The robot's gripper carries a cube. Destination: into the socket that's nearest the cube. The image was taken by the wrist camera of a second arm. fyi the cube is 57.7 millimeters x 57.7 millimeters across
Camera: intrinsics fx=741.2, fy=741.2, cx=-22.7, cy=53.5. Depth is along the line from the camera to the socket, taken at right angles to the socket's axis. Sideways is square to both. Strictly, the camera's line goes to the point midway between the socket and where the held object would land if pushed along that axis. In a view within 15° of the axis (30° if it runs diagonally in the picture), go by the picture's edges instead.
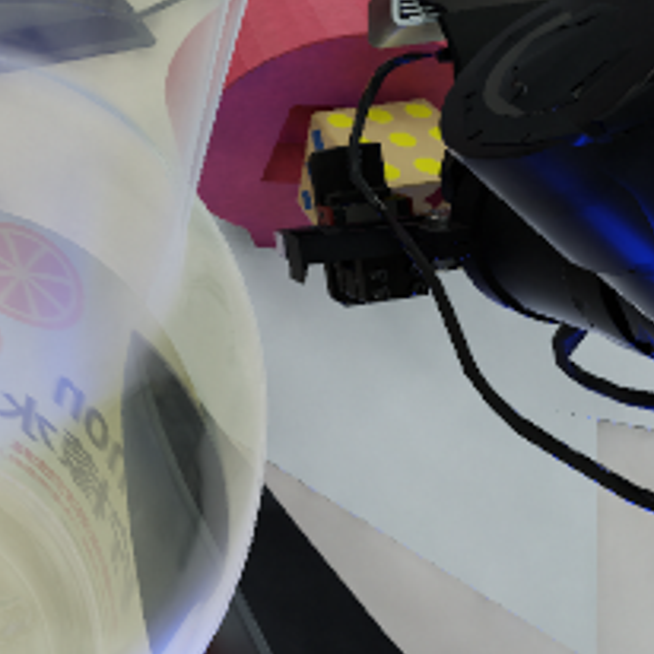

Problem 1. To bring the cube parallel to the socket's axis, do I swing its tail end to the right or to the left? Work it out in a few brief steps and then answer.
Leading end at (358, 151)
30 mm back along its center line: (392, 189)
If it were straight, that would be at (382, 197)
The difference has a component of 12.2 px to the right
At about 2.29 px/mm, that's 12.2 / 2.29 = 5.3 mm
Its tail end leans asin(5.3 / 30) = 10° that way, so its leading end points to the left
Final answer: Left
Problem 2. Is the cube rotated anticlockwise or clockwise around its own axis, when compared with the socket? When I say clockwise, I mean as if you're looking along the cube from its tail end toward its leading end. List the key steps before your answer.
Across its leading end, its midline runs from (303, 158) to (413, 144)
Matched to the socket, that would run from (304, 153) to (411, 149)
So it's rolled about 7° anticlockwise
Final answer: Anticlockwise
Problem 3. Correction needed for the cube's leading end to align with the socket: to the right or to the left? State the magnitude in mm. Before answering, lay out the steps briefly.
Leading end at (358, 151), socket at (330, 146)
Gap along the axis ≈ 10.0 mm
Pushed straight in, it lands at (350, 137)
Its miss has a component of 22.7 px to the right
Scale that way ≈ 2.06 px/mm
Offset = 22.7 / 2.06 = 11.0 mm
Final answer: Left, 11.0 mm
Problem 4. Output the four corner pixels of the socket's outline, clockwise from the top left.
(292, 104), (408, 108), (365, 185), (259, 182)
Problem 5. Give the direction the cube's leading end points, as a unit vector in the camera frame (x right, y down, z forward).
[-0.09, -0.49, 0.87]
